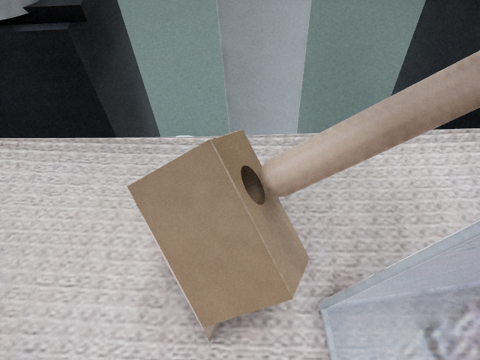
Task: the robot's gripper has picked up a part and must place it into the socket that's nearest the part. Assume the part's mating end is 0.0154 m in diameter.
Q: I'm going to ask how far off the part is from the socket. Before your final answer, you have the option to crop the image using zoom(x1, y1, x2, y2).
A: zoom(200, 100, 370, 270)
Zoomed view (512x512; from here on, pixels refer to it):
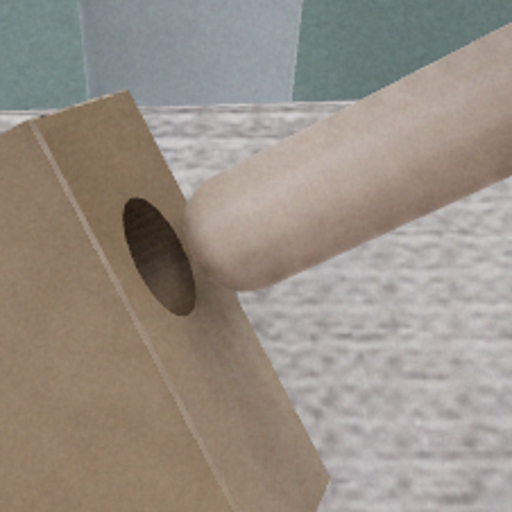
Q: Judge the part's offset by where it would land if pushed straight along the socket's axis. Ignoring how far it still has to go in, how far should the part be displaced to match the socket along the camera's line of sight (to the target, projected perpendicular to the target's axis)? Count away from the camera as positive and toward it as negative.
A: -1.5 mm
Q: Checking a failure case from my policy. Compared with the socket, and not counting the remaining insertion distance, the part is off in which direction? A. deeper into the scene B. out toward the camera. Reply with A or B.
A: A
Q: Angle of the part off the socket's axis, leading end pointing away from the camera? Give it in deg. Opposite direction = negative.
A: 0.9
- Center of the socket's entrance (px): (160, 256)
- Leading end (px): (202, 250)
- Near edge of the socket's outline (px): (136, 267)
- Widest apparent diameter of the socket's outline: 131 px
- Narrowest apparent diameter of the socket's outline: 51 px
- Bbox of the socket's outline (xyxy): [122, 197, 195, 316]
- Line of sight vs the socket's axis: 67.2°
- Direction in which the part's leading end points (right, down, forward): [-0.81, 0.41, 0.43]
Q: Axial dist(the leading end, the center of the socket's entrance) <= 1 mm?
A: No
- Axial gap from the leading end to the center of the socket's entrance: 4.8 mm
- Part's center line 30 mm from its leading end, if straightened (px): (424, 145)
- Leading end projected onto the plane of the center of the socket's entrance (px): (170, 265)
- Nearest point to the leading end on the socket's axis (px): (193, 240)
